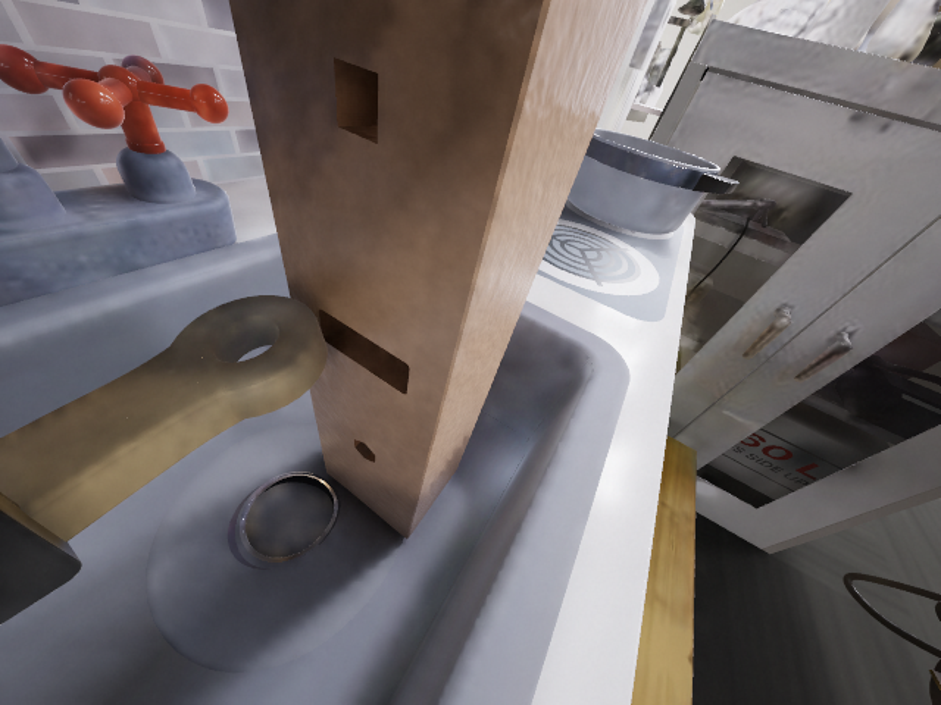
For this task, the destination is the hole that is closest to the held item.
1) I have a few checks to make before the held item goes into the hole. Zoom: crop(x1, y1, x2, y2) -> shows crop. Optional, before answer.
crop(0, 110, 570, 680)
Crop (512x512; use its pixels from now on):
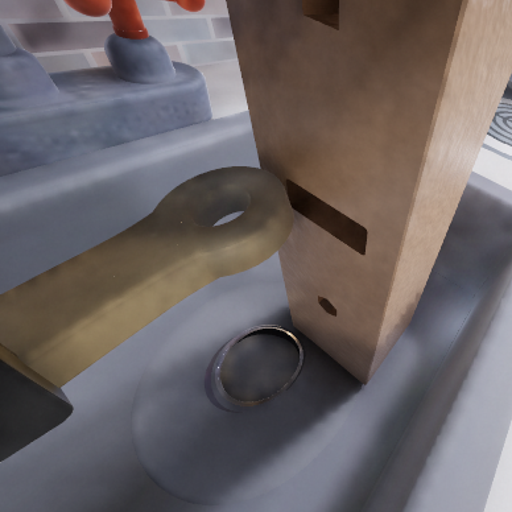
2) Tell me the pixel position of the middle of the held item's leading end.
(278, 186)
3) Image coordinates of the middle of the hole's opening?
(325, 217)
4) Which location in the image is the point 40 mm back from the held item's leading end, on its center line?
(101, 296)
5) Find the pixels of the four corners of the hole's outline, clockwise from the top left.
(285, 176), (368, 229), (364, 257), (289, 206)
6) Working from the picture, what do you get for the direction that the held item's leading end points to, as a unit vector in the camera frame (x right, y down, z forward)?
[0.56, -0.59, 0.58]
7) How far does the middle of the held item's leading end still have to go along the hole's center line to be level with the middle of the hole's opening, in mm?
2 mm
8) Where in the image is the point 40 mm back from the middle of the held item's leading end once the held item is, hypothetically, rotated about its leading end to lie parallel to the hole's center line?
(83, 285)
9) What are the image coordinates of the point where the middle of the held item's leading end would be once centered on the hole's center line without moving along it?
(319, 221)
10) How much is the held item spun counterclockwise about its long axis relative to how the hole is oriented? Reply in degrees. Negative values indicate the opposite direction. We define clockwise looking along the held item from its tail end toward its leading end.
+4
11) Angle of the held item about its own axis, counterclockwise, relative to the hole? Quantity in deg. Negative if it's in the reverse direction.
+4
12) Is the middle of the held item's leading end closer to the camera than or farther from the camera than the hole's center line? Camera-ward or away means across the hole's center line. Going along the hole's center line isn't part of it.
Farther
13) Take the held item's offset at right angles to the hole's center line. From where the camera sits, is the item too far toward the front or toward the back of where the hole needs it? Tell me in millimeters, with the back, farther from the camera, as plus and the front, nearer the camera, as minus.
+7 mm
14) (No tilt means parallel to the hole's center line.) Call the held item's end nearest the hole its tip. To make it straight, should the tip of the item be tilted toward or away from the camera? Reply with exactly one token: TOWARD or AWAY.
AWAY
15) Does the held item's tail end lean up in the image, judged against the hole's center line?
No
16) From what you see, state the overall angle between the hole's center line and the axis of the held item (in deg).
8°
